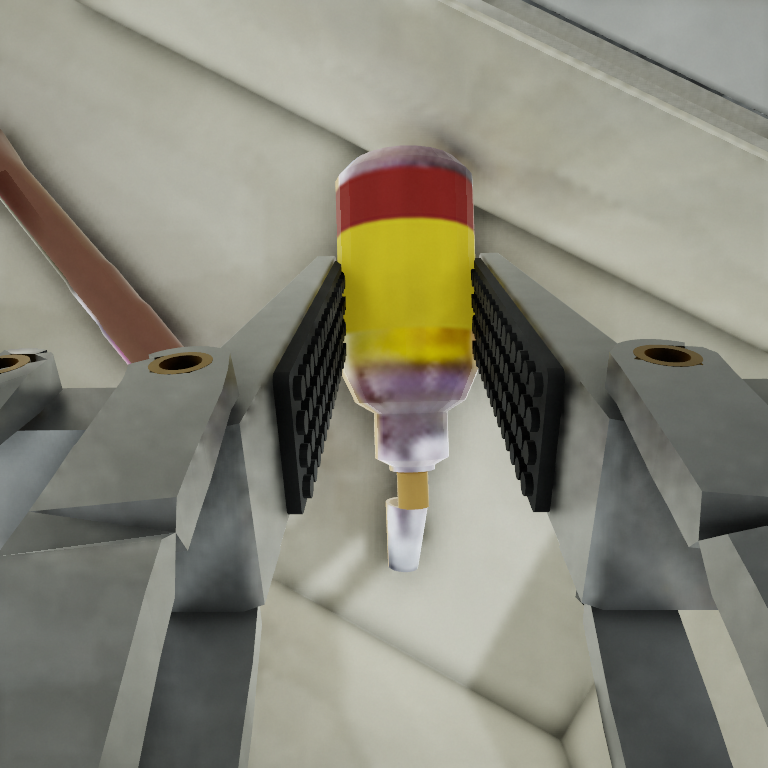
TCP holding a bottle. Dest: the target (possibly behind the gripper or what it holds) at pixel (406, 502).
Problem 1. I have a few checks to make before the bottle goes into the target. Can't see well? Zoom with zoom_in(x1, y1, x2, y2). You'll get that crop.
zoom_in(320, 360, 530, 570)
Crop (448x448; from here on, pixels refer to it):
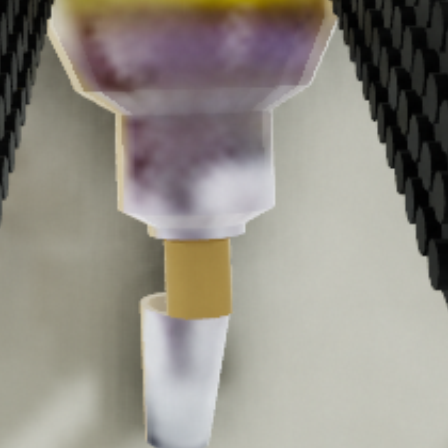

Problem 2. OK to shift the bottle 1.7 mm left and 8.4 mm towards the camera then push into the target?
No. That move goes the wrong way. Tilt the bottle's rear end 5° right and 5° towards the camera, pivoting on its leading end. Move the bottle 1.7 mm left and 8.4 mm away from the camera. Then guide it straight in.

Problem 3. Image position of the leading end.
[199, 312]

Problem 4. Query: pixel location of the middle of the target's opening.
[185, 304]

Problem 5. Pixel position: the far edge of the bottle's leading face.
[200, 305]

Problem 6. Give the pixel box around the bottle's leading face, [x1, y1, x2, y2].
[166, 305, 233, 319]

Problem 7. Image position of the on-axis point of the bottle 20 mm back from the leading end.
[194, 132]

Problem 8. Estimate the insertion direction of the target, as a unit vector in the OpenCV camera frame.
[-0.05, 1.00, 0.07]

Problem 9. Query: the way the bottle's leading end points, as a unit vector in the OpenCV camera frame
[0.03, 1.00, -0.02]

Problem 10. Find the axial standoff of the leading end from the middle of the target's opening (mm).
1.6

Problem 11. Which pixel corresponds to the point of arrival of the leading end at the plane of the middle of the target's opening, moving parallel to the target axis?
[198, 326]

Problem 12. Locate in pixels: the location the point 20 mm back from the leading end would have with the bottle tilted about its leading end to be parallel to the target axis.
[210, 134]
